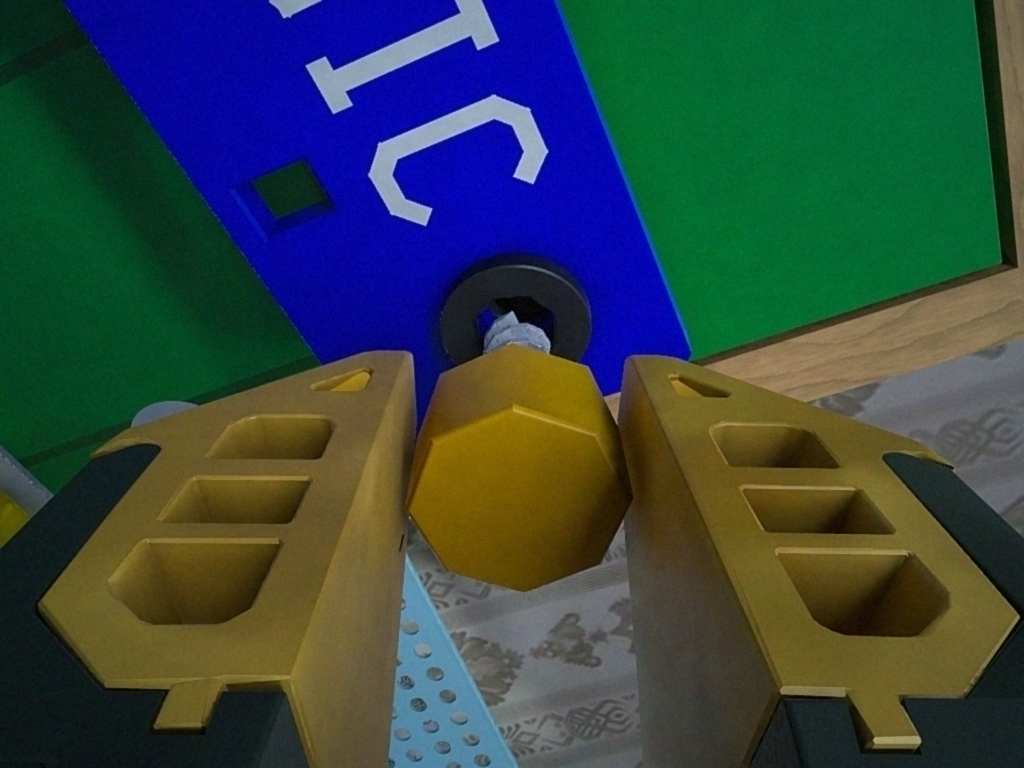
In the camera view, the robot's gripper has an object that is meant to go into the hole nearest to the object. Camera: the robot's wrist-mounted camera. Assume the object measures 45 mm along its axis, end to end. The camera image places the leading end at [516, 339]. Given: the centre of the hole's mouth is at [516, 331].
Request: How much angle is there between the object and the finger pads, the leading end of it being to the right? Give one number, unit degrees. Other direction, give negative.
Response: 0
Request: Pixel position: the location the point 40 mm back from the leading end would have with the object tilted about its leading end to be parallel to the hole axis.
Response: [513, 533]
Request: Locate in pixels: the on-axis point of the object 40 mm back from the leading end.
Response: [518, 483]
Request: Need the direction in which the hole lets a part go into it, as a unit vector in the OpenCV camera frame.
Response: [0.01, -0.63, 0.78]
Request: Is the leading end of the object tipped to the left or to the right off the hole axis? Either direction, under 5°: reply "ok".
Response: ok
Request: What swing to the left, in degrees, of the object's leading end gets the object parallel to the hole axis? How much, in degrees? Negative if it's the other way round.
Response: -1
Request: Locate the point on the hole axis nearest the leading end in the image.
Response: [515, 338]
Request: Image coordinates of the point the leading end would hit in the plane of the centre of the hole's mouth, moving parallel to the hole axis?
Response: [516, 332]
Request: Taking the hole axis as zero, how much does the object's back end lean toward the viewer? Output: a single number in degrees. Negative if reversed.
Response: 11
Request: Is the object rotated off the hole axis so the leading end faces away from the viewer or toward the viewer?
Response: Away
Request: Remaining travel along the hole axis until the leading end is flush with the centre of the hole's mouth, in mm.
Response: 2.0 mm
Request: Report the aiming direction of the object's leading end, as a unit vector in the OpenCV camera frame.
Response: [0.00, -0.46, 0.89]
